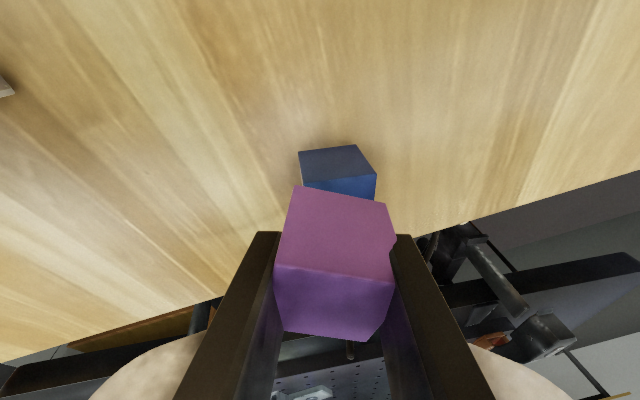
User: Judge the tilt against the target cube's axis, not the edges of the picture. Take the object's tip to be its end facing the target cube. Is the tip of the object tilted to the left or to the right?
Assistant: The tip is tilted to the right.
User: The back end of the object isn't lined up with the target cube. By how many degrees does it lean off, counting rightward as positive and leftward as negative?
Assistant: -11°
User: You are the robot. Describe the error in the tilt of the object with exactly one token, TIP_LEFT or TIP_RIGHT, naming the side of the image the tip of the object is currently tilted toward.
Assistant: TIP_RIGHT
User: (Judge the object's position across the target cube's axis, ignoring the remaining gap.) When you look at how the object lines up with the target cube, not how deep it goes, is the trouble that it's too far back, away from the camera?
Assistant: No
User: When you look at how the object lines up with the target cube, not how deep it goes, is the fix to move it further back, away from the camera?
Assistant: Yes
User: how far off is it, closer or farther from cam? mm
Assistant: closer, 6.8 mm
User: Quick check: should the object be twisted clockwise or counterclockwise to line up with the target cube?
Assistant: counterclockwise
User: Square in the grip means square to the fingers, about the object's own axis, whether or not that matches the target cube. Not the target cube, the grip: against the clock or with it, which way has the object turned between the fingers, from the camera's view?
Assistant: with
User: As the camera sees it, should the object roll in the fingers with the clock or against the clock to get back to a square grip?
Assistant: against the clock
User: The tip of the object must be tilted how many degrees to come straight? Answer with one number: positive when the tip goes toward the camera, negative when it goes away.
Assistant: +4°
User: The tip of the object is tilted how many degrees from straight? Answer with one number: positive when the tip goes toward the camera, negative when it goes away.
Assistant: -4°
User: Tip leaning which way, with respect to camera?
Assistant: Away from the camera.
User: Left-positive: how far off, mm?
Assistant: 5.5 mm
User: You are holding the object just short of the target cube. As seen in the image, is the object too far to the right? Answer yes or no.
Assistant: No
